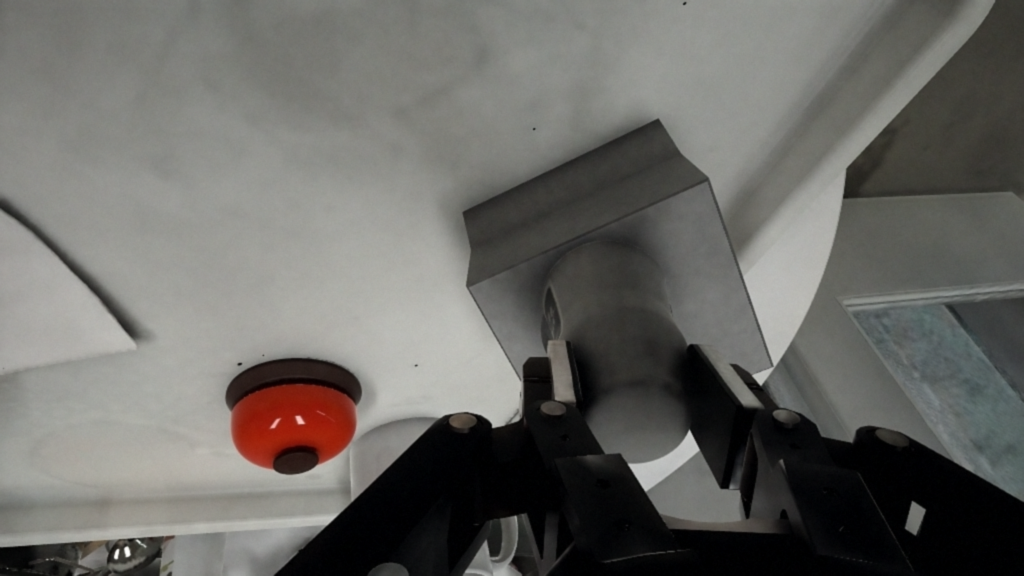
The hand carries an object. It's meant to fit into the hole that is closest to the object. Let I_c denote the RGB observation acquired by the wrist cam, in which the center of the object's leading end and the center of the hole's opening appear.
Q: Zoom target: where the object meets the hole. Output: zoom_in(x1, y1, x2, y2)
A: zoom_in(400, 160, 750, 510)
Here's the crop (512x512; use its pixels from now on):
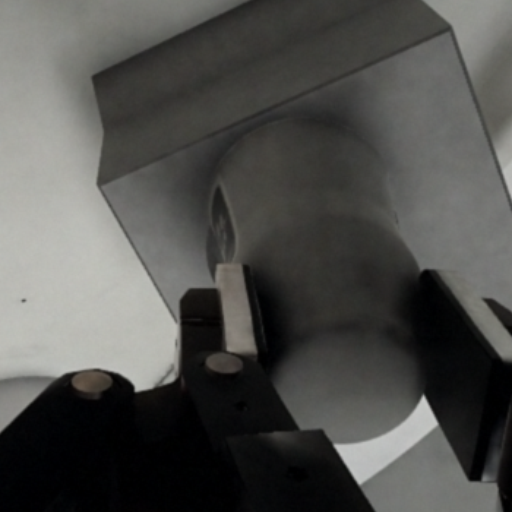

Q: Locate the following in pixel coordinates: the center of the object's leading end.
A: (298, 201)

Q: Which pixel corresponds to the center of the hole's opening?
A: (302, 246)

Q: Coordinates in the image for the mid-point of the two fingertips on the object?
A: (329, 316)

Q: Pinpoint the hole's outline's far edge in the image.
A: (326, 322)

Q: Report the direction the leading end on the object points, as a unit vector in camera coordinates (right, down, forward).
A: [0.02, -0.45, 0.89]

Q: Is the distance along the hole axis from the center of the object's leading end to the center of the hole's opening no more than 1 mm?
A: Yes

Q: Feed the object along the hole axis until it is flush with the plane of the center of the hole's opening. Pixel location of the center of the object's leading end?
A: (298, 199)

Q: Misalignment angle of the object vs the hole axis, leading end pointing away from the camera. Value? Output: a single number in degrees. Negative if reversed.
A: -1

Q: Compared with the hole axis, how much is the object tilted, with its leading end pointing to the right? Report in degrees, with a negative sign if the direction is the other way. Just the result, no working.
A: +2

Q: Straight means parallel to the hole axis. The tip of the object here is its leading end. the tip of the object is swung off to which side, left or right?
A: right

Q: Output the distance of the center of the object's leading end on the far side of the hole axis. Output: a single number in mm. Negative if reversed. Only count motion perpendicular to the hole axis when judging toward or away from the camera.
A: -13.3

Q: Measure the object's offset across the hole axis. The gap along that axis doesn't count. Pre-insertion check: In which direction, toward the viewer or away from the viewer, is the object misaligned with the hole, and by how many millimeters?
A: Toward the viewer, 13.3 mm
